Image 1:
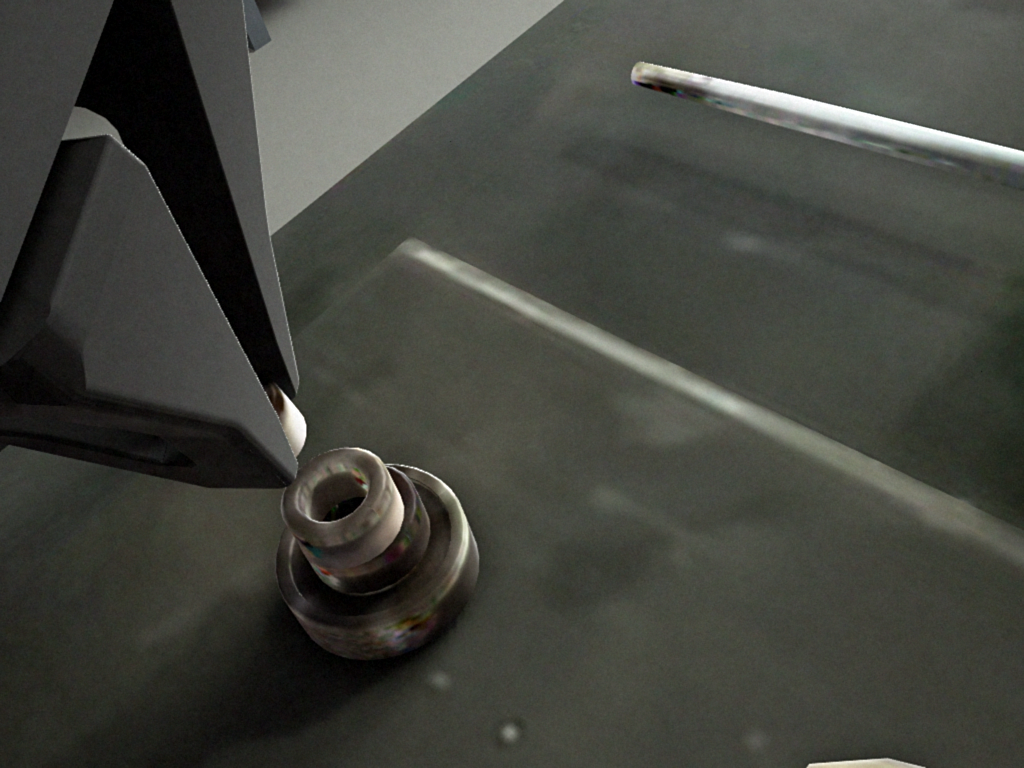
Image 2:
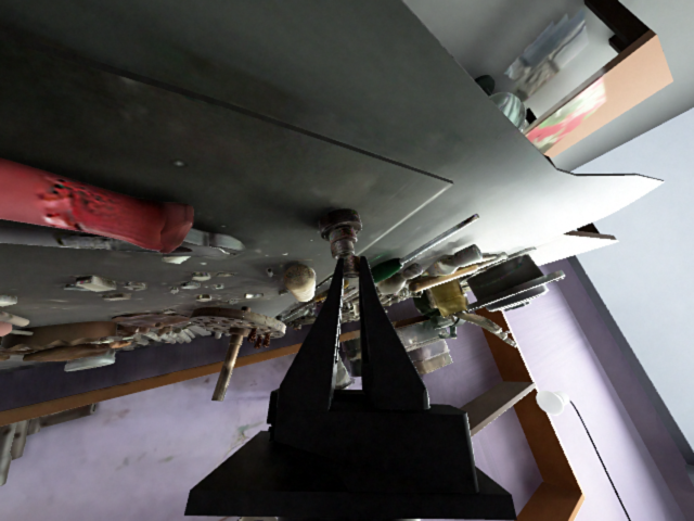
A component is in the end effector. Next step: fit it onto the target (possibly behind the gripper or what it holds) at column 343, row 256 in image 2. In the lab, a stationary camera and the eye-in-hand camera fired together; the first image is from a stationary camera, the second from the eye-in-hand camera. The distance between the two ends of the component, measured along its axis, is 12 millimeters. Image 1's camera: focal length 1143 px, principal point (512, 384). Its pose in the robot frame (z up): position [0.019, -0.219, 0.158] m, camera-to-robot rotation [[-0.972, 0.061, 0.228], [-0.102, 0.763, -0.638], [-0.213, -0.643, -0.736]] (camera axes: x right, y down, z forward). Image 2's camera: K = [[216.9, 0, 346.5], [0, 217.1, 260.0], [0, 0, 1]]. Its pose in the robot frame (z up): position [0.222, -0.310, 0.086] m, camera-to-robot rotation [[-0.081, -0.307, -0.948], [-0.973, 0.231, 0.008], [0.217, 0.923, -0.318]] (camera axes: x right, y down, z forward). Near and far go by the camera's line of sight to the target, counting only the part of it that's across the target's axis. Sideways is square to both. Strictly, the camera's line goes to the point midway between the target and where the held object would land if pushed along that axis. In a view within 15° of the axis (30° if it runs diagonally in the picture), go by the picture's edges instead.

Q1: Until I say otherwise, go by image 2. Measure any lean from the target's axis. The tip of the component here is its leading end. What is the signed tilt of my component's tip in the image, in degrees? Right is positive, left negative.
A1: 14°

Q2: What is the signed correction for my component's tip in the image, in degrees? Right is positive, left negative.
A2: -14°

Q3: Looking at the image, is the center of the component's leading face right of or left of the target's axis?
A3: right

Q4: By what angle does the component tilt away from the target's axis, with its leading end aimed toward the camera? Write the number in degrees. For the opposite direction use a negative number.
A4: 0

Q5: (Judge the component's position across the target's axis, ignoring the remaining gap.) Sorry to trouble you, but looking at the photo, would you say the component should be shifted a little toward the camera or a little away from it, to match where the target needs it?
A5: away
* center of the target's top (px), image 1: (332, 489)
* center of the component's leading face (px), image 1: (270, 440)
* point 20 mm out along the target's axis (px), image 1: (281, 399)
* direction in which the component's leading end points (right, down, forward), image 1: [0.22, 0.45, 0.87]
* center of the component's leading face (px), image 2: (351, 257)
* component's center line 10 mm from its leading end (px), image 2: (351, 272)
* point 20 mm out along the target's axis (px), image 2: (350, 283)
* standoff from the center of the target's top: 5.5 mm
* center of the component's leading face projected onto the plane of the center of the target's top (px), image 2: (350, 250)
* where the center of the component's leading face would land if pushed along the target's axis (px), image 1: (284, 463)
